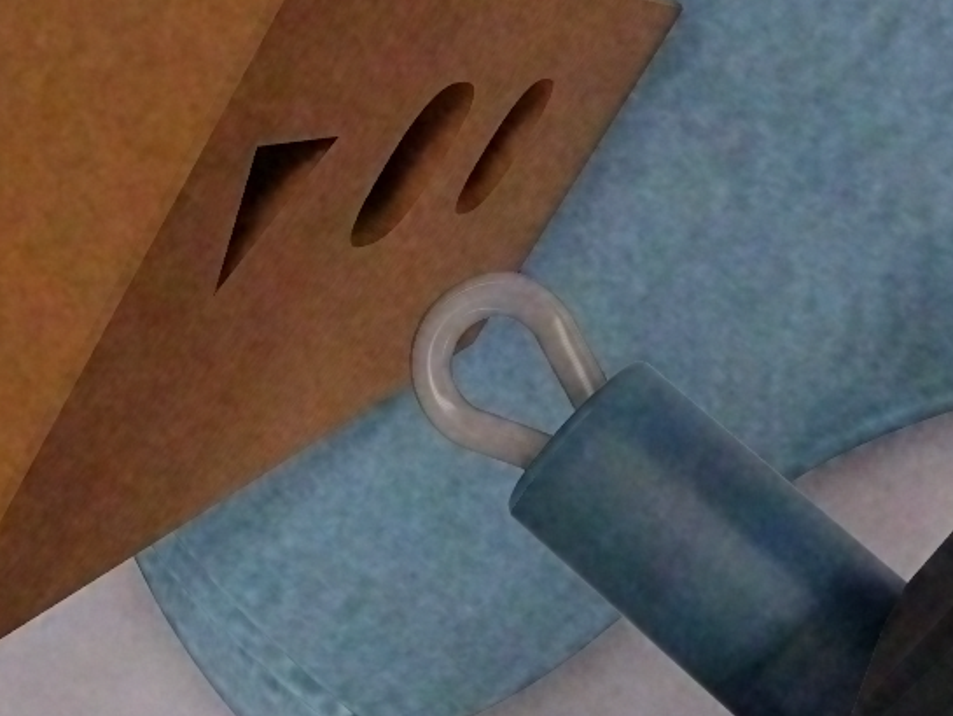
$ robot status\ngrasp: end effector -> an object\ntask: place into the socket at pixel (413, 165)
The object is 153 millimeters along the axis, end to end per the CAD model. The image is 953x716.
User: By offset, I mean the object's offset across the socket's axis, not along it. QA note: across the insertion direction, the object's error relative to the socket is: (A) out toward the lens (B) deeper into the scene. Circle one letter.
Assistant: A
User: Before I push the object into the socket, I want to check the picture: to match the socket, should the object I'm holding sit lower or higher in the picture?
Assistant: higher
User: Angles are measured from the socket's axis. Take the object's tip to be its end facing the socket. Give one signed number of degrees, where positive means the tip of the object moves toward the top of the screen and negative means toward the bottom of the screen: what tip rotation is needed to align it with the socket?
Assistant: -6
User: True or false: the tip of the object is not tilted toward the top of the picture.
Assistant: False
